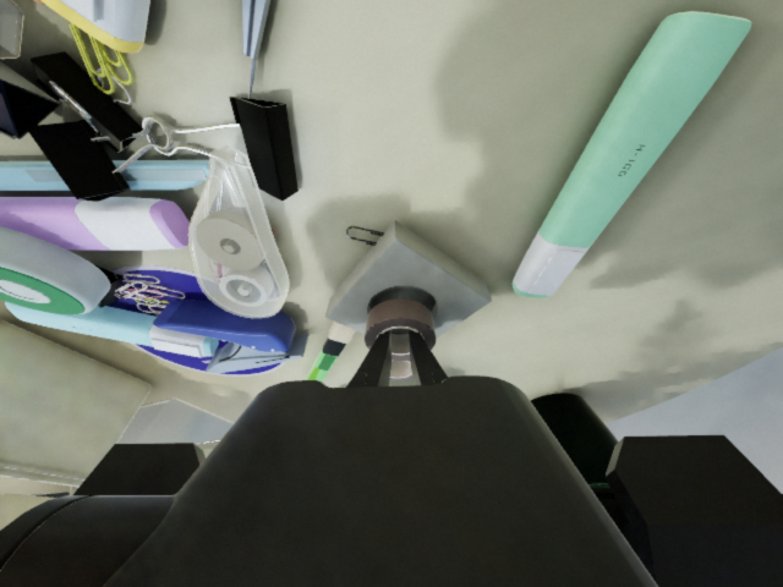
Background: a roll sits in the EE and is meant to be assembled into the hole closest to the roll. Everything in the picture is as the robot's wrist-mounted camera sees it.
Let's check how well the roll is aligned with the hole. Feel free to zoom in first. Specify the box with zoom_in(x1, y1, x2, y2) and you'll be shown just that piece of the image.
zoom_in(320, 240, 450, 370)
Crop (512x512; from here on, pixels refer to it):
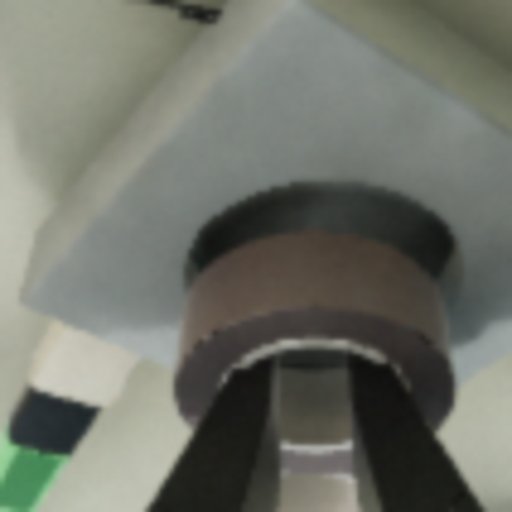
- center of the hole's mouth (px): [323, 282]
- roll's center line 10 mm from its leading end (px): [314, 373]
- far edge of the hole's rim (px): [326, 366]
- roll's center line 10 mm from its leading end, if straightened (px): [315, 374]
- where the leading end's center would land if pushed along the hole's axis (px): [313, 315]
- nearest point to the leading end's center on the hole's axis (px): [323, 288]
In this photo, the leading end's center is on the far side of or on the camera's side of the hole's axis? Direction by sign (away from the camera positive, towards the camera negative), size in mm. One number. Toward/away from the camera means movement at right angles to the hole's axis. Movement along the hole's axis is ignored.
7.9
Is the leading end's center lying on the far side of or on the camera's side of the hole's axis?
far side
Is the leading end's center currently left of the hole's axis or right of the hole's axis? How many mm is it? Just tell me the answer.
1.8 mm left
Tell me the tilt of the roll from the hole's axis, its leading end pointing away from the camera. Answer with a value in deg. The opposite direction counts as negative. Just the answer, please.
1
